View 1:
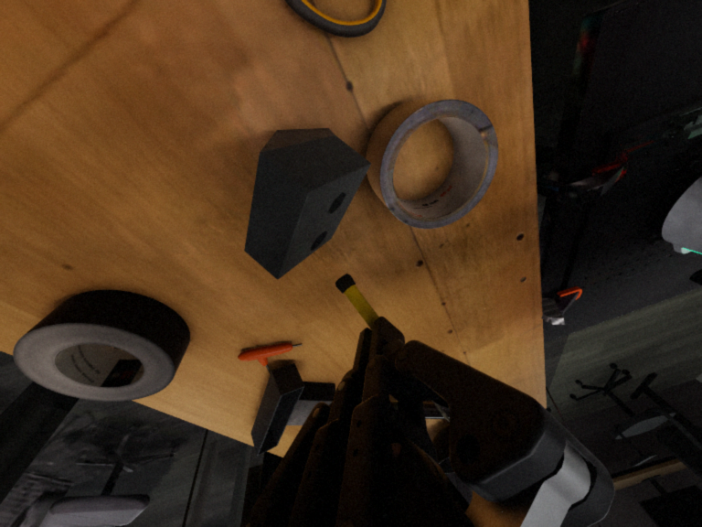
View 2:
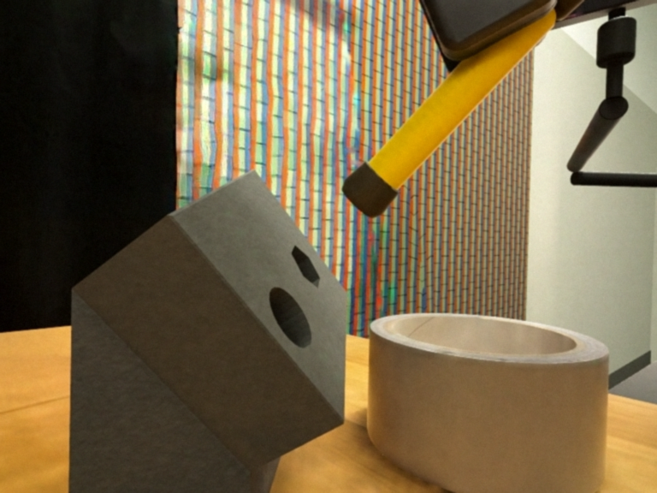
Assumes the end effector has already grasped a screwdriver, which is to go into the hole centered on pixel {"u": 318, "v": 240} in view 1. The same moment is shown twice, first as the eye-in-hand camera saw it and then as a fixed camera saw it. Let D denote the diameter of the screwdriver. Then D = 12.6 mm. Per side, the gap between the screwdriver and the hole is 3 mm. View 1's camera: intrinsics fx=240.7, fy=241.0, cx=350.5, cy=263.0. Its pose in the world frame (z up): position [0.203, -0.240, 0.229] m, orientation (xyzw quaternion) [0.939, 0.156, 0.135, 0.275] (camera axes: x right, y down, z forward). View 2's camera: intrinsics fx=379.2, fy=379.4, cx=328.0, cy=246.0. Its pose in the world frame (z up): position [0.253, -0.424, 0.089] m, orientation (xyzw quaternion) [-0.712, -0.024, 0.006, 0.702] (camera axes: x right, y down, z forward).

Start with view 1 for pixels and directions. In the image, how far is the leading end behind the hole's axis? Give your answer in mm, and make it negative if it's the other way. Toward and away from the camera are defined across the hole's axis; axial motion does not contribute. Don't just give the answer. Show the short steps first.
View 1: leading end at [341, 278], hole at [318, 240]
View 2: leading end at [357, 202], hole at [291, 316]
Let g be the gap along the axis, d the offset away from view 1's camera, and s the offset downward in view 1
s ≈ 10.2 mm
In view 1 it looks 28.4 mm out along the axis: 0.97 g + 0.25 d - 0.01 s = 28.4
In view 2 it looks -15.2 mm across the axis (down is positive): 0.89 d - 0.45 s = -15.2
Solving: g = 32.5 mm, d = -11.9 mm
=> -11.9
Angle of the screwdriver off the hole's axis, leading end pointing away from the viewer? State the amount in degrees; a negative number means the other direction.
7
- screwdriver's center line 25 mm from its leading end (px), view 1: [363, 307]
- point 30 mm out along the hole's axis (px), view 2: [384, 259]
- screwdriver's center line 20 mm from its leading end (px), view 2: [416, 140]
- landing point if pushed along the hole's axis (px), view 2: [257, 270]
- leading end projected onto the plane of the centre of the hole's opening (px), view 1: [306, 248]
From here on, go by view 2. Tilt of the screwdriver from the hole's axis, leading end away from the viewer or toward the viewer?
away
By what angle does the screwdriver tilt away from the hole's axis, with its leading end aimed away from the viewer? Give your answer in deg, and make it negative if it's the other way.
7
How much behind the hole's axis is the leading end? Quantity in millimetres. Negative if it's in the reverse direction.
-2.5
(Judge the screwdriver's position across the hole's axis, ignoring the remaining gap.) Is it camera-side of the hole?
Yes.
